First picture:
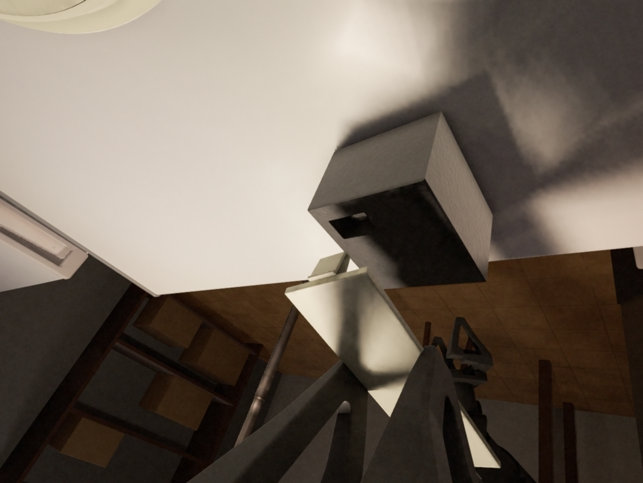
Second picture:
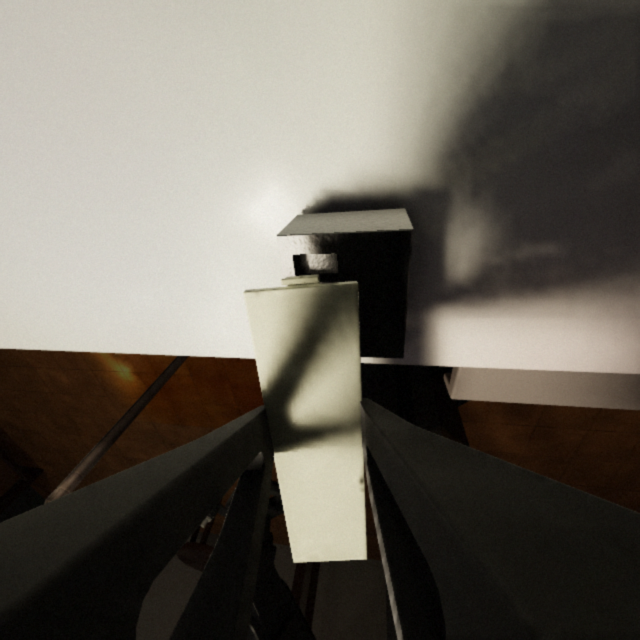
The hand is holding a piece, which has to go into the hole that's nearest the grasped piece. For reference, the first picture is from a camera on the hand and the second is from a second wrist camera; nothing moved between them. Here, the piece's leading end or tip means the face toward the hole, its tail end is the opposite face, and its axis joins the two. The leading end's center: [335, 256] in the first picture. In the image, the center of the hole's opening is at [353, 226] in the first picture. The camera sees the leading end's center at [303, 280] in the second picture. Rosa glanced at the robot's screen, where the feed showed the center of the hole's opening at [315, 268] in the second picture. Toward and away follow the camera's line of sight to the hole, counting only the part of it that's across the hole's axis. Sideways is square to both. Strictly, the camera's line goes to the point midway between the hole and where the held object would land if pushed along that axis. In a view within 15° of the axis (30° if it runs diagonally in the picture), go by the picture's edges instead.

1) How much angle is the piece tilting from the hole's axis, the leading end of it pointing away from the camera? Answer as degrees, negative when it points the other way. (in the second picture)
13
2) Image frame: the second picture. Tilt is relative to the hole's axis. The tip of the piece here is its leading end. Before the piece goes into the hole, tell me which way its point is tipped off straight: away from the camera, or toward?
Away
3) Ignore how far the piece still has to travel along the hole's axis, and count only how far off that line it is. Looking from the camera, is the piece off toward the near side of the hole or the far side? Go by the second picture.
Near side
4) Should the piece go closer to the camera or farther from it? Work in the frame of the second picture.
Farther
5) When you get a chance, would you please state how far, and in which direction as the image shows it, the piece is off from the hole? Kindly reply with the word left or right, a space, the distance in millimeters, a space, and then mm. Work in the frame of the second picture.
left 1.8 mm
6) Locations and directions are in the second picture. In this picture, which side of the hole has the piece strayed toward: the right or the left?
It has strayed toward the left.
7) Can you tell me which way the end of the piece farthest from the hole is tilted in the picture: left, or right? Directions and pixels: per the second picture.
Right
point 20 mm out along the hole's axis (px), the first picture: [335, 277]
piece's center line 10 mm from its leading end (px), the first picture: [327, 279]
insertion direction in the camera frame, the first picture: [0.32, -0.78, 0.55]
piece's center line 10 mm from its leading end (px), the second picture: [301, 289]
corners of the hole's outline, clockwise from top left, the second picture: [292, 254], [337, 253], [338, 282], [296, 282]
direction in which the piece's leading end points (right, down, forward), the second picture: [0.00, -0.37, 0.93]
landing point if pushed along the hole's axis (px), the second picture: [312, 263]
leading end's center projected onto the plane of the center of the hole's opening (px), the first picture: [347, 223]
